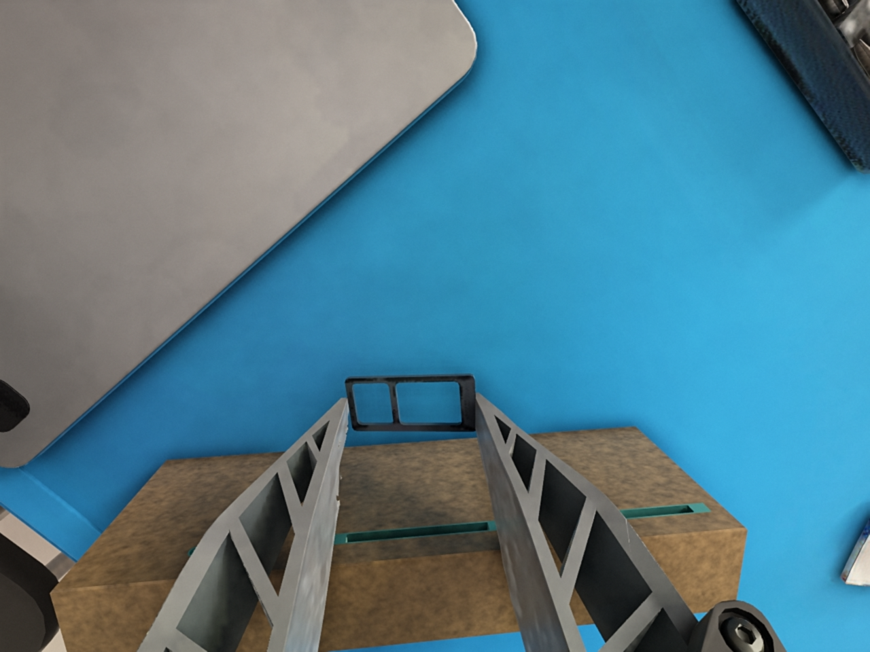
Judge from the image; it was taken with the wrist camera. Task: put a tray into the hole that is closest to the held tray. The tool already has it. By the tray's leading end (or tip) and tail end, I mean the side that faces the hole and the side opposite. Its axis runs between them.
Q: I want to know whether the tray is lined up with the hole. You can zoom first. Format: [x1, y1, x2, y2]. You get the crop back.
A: [270, 330, 570, 630]
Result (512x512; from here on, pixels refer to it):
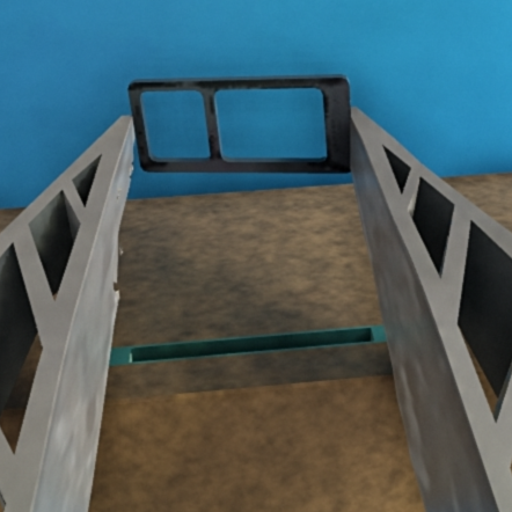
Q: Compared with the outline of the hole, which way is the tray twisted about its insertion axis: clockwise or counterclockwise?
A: It's twisted clockwise.
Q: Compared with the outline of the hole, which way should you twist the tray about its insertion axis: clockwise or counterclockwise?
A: Twist it counterclockwise.
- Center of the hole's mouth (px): (252, 344)
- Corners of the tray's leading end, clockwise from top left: (143, 168), (353, 169), (353, 173), (140, 172)
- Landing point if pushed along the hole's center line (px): (252, 284)
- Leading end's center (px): (246, 170)
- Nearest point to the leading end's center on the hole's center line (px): (246, 219)
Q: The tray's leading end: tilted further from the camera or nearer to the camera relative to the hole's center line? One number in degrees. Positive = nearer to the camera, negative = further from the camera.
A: -1
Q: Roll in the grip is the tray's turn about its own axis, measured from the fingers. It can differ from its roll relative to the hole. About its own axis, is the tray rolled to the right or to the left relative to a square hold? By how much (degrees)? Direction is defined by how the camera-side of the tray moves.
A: Left, 9 degrees
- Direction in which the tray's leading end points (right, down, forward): [0.04, 0.96, 0.27]
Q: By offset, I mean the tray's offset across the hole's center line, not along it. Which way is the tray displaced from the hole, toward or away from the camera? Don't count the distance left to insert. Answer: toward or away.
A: away
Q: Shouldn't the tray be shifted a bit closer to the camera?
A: Yes
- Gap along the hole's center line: 18.6 mm
